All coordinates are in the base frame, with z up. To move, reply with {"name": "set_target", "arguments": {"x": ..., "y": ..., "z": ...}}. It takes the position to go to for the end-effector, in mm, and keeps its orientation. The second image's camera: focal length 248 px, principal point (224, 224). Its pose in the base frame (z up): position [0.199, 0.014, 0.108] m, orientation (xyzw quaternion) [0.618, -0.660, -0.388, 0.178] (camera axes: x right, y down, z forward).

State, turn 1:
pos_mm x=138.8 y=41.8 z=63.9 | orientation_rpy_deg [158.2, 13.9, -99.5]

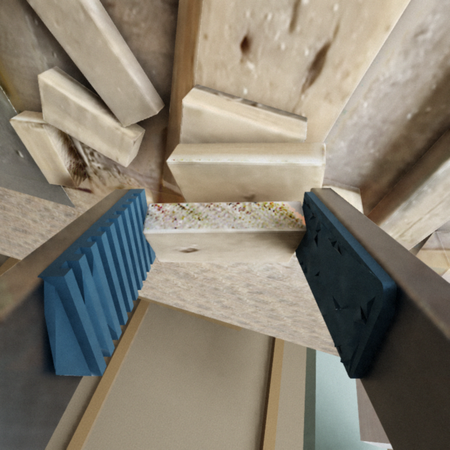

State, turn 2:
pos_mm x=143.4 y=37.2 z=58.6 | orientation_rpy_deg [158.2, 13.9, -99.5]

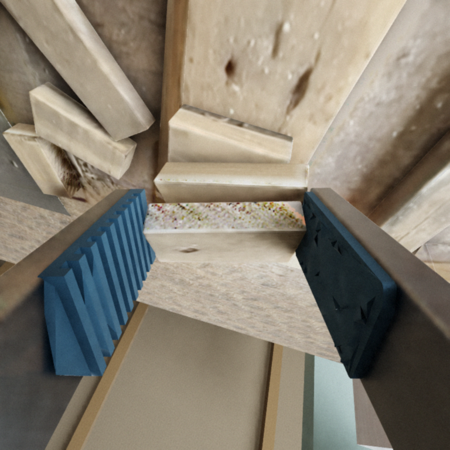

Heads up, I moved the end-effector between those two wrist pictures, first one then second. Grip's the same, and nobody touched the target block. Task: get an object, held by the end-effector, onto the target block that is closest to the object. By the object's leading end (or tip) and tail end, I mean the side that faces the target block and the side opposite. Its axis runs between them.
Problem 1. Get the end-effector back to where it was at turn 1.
{"name": "set_target", "arguments": {"x": 138.8, "y": 41.8, "z": 63.9}}
